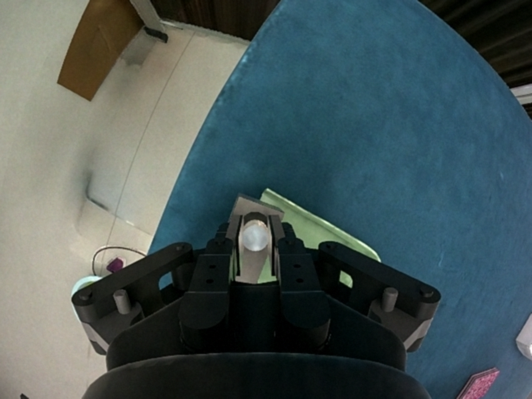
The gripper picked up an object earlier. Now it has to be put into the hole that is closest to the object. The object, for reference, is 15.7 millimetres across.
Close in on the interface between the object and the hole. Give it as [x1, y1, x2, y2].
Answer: [190, 200, 290, 300]
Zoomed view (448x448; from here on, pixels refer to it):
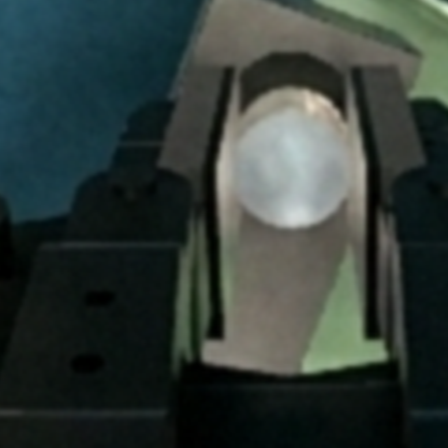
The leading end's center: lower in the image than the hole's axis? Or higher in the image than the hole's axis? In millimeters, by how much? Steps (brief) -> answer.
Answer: Leading end at (290, 141), hole at (289, 118)
Gap along the axis ≈ 2.1 mm
Pushed straight in, it lands at (290, 138)
Its miss has a component of 19.6 px toward the bottom of the picture
Scale that way ≈ 6.84 px/mm
Offset = 19.6 / 6.84 = 2.9 mm
Answer: lower, 2.9 mm
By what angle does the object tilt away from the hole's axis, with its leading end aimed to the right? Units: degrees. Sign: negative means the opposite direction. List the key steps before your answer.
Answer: Leading end at (290, 141)
10 mm back along its center line: (291, 158)
If it were straight, that would be at (295, 158)
The difference has a component of 4.5 px to the left
At about 7.53 px/mm, that's 4.5 / 7.53 = 0.6 mm
Its rear end leans asin(0.6 / 10) = 3° that way, so its leading end points to the right
Answer: 3
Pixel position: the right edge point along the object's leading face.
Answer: (347, 141)
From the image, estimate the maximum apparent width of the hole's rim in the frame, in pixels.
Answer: 137 px
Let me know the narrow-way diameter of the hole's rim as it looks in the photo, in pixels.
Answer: 133 px
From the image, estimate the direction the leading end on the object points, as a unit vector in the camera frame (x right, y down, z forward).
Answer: [-0.04, -0.10, 0.99]
